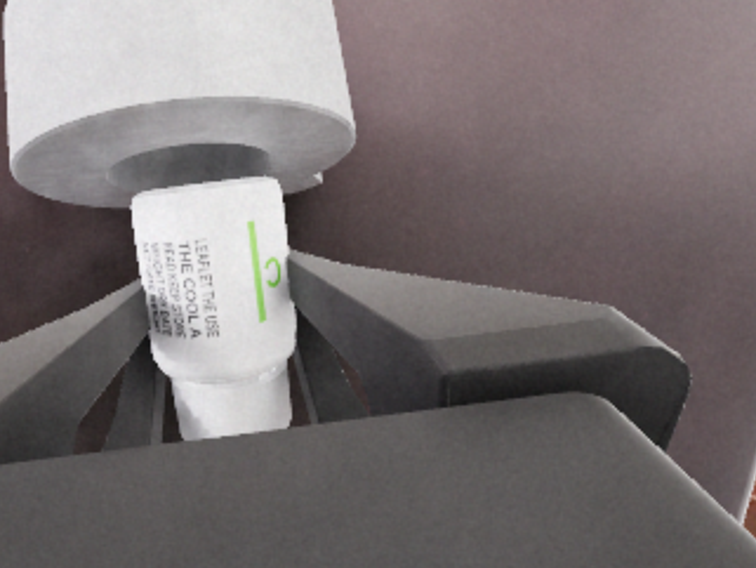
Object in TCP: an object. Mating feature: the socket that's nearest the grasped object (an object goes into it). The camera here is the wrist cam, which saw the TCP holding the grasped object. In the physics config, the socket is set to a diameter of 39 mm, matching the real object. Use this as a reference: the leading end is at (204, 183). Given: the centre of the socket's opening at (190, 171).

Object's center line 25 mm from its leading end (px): (219, 293)
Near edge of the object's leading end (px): (206, 184)
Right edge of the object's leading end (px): (275, 174)
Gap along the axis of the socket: 5 mm
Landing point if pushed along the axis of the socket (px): (202, 162)
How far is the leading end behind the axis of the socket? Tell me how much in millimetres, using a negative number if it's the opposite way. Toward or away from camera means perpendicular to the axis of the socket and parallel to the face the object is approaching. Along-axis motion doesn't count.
-7
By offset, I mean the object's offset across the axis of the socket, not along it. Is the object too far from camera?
No
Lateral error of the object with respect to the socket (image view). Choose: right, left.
Right
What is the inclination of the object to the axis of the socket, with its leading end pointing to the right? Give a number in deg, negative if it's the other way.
-1
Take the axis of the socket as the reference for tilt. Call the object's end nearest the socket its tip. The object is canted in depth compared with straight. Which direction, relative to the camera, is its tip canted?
Toward the camera
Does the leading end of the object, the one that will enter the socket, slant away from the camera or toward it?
toward
